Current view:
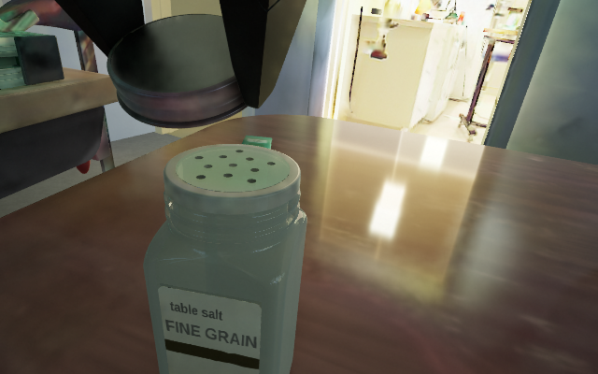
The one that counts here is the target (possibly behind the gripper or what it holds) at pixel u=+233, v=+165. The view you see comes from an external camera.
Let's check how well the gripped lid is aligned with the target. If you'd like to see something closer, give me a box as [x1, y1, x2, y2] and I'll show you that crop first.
[20, 0, 390, 370]
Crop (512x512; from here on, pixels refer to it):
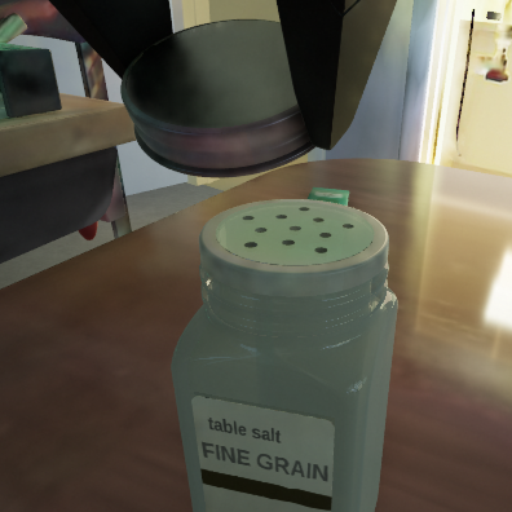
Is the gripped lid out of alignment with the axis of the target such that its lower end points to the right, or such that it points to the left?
right
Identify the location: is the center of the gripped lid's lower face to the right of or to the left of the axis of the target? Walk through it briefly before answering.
Lower end at (241, 111), target at (296, 229)
Gap along the axis ≈ 20.1 mm
Pushed straight on, it lands at (245, 196)
Its miss has a component of 49.7 px to the left
Scale that way ≈ 4.55 px/mm
Offset = 49.7 / 4.55 = 10.9 mm
Answer: left
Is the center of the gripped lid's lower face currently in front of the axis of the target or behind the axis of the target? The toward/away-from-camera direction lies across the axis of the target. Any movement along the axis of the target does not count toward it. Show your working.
Lower end at (241, 111), target at (296, 229)
Gap along the axis ≈ 20.1 mm
Pushed straight on, it lands at (245, 196)
Its miss has a component of 32.3 px away from the viewer
Scale that way ≈ 1.62 px/mm
Offset = 32.3 / 1.62 = 19.9 mm
Answer: behind
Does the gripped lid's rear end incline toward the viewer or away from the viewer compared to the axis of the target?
toward
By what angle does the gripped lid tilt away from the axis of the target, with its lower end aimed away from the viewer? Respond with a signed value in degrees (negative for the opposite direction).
24
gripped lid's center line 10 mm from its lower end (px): (229, 69)
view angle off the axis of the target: 67 degrees
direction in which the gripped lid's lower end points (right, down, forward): [0.00, 0.61, 0.79]
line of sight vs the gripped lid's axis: 56 degrees
